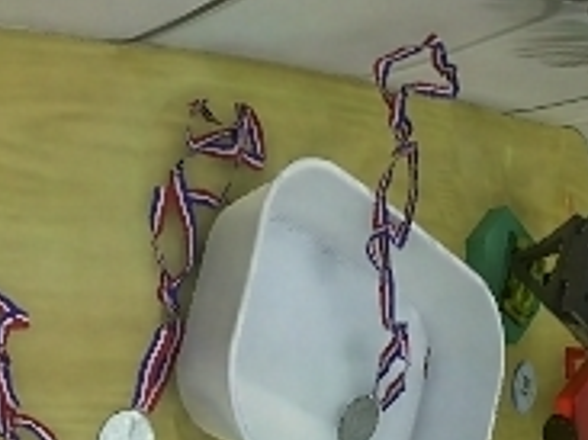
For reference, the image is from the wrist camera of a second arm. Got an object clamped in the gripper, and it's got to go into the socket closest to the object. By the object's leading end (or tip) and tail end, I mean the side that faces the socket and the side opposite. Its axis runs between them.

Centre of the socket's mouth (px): (514, 274)
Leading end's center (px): (517, 282)
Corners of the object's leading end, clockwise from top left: (513, 235), (535, 256), (519, 328), (497, 309)
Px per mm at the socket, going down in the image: 1.4
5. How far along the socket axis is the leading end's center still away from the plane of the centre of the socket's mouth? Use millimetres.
Unclear from this far: probably 0 to 15 mm. A closer look would help.
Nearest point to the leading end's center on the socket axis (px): (518, 274)
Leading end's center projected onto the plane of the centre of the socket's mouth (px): (513, 282)
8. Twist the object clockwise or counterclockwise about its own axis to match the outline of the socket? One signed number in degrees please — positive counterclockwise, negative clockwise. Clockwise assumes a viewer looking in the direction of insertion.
-6
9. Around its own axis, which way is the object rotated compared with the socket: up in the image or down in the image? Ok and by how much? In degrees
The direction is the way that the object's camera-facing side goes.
6° down
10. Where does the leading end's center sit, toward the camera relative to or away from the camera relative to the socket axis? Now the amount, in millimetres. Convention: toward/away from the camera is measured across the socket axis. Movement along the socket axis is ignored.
Can't tell exactly from this view: probably between 20 mm toward and 3 mm away. I'd look again from closer, or from another side.
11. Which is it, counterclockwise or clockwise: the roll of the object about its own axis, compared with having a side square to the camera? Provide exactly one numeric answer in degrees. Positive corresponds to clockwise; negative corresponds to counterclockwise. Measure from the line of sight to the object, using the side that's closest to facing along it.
+24
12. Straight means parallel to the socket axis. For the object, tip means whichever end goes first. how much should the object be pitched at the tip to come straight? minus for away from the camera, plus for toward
+7°
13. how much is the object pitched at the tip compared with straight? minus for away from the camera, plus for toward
-7°
